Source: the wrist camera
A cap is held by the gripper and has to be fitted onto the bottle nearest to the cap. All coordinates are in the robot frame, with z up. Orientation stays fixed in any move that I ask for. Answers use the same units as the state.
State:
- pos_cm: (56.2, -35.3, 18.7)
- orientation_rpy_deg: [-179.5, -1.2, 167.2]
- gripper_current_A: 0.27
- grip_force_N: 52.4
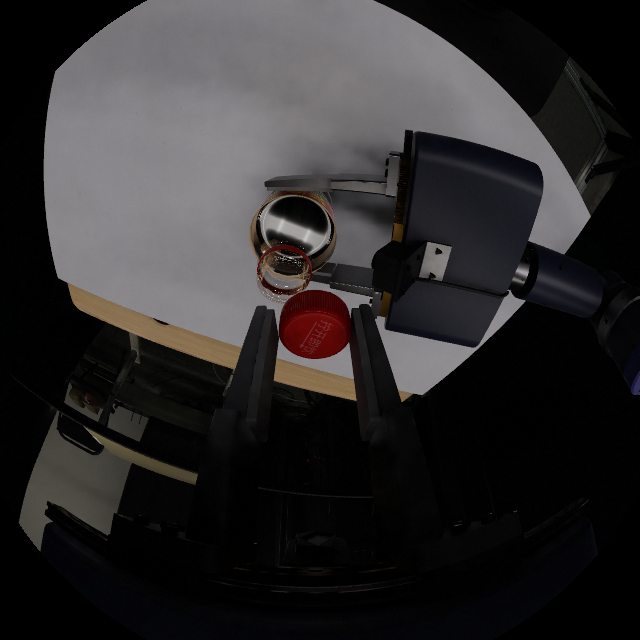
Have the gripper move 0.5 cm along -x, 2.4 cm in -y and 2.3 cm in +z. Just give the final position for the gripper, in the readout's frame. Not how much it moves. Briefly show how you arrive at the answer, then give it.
Now at (56.2, -35.3, 18.7)
Move by (-0.5, -2.4, 2.3)
x: 56.2 - 0.5 = 55.7
y: -35.3 - 2.4 = -37.7
z: 18.7 + 2.3 = 21.0
Final answer: (55.7, -37.7, 21.0)
